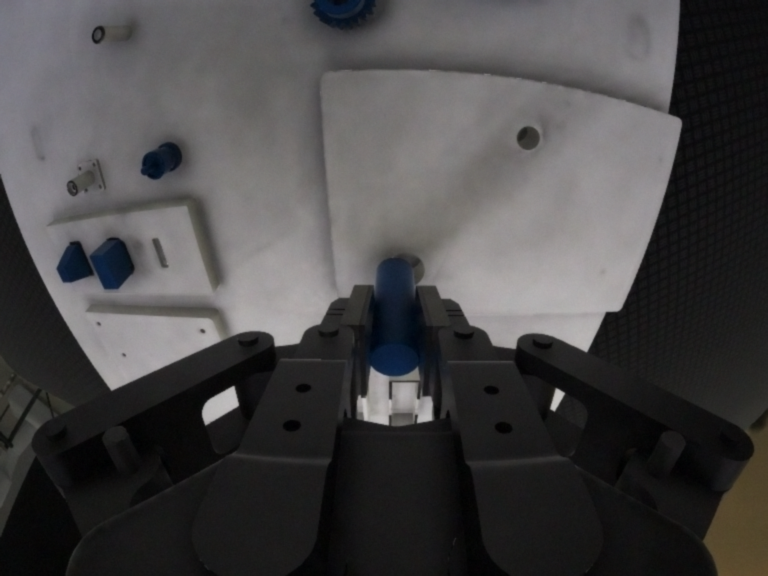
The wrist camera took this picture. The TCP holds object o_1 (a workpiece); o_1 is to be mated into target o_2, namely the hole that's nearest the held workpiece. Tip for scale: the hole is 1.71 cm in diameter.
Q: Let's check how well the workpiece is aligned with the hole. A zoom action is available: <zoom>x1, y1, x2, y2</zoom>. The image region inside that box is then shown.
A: <zoom>310, 210, 490, 390</zoom>
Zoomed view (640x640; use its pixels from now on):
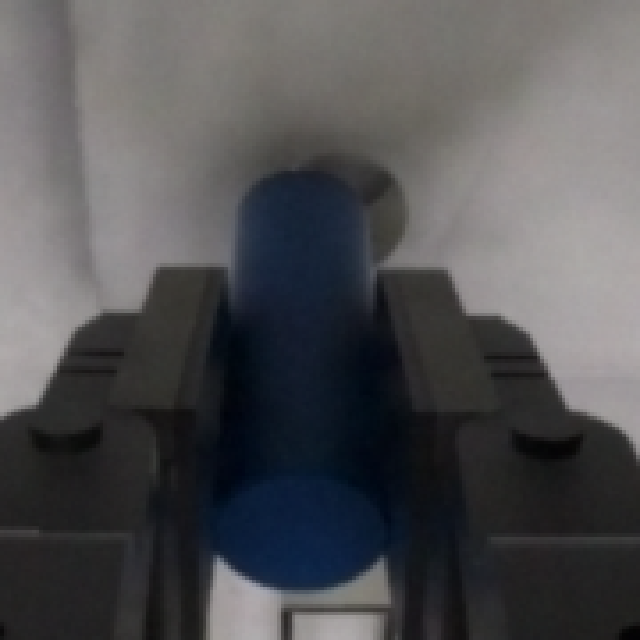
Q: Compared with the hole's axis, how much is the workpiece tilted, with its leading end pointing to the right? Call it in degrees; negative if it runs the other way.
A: 0
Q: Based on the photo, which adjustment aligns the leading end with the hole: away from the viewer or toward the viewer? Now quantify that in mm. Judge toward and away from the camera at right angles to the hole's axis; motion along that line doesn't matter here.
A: away, 1.8 mm
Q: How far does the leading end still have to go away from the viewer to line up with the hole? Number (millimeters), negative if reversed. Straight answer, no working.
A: +1.8
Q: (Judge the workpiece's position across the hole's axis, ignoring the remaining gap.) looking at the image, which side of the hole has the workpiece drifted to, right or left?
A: left
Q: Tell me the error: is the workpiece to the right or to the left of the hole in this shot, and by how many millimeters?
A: To the left, 4.1 millimeters
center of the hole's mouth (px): (336, 217)
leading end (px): (301, 225)
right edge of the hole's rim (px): (408, 215)
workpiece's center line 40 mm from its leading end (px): (301, 464)
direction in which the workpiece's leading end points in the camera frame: [0.03, -0.58, 0.82]
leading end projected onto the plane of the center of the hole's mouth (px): (301, 205)
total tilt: 1 degree
